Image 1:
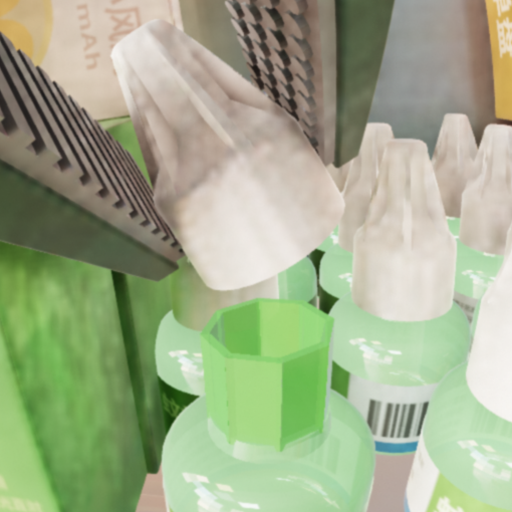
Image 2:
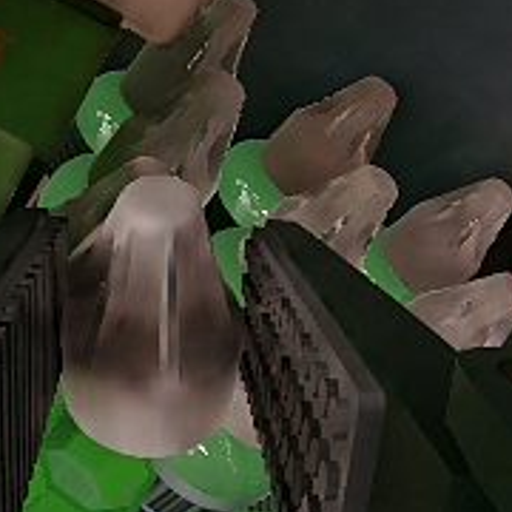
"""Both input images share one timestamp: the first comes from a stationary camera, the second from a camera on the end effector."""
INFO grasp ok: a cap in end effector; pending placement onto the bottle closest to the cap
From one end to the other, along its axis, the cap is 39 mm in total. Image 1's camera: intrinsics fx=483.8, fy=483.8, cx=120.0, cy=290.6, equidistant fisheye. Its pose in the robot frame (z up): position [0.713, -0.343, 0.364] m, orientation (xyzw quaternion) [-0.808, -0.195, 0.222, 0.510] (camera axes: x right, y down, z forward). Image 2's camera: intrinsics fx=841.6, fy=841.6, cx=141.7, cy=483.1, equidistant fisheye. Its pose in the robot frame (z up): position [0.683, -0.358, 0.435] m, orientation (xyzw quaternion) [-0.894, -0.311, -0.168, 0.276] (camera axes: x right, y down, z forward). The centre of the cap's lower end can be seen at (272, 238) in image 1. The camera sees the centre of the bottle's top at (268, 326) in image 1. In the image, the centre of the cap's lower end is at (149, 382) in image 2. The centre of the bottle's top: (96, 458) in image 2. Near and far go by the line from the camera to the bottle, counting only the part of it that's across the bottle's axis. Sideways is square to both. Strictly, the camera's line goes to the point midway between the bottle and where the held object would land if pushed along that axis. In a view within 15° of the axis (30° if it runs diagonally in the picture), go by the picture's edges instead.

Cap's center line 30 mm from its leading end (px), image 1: (169, 82)
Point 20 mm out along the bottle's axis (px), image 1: (262, 200)
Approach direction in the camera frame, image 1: [0.16, 0.91, 0.38]
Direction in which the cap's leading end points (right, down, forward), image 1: [0.58, 0.76, 0.28]
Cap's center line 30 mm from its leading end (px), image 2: (157, 250)
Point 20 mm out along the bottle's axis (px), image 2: (158, 400)
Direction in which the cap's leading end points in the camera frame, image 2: [-0.03, 0.46, 0.89]
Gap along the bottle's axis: 11 mm
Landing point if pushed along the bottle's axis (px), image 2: (117, 414)
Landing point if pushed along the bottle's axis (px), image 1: (275, 299)
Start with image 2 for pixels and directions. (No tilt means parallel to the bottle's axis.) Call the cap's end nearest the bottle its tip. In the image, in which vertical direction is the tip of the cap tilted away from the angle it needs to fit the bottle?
Down
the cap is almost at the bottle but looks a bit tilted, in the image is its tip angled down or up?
its tip is angled down.
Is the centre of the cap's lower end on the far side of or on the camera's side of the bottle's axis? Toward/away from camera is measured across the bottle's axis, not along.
Far side
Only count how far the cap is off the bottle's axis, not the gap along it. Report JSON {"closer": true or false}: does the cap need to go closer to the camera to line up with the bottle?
{"closer": true}
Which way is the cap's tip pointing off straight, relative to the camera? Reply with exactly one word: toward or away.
away
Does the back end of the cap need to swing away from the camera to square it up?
Yes
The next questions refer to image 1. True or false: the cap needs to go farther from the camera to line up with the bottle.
False
